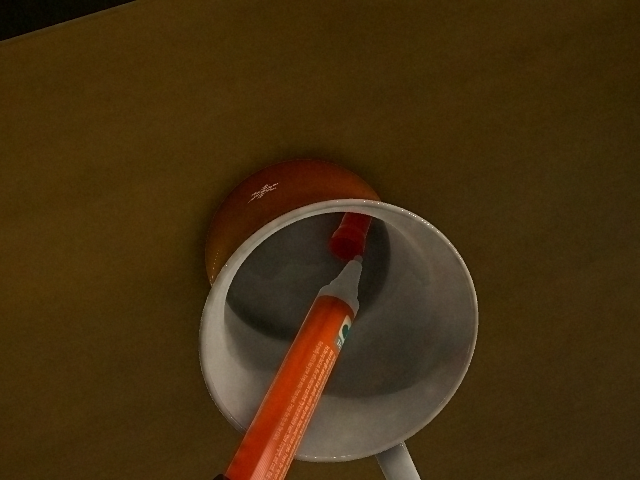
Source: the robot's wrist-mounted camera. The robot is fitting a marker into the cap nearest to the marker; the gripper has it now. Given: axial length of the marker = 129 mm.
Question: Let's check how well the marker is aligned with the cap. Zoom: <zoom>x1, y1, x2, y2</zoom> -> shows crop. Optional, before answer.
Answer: <zoom>310, 230, 410, 330</zoom>
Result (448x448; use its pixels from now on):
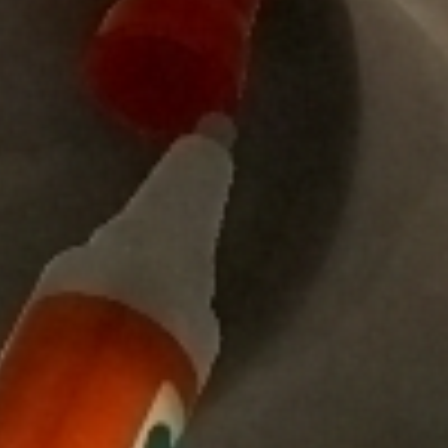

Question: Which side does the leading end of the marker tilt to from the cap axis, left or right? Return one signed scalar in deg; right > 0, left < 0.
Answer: 4

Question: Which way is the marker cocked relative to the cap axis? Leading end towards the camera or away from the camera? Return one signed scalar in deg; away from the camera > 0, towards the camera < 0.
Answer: 1

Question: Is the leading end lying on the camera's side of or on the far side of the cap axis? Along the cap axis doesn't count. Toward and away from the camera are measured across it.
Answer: Camera's side
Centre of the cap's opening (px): (160, 83)
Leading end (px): (220, 122)
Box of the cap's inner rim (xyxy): [97, 34, 225, 130]
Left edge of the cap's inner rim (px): (98, 59)
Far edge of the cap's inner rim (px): (145, 124)
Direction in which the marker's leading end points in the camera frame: [0.37, -0.64, 0.67]
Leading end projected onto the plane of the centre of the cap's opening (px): (232, 89)
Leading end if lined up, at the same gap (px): (147, 115)
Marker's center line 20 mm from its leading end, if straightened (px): (160, 282)
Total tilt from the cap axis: 4°
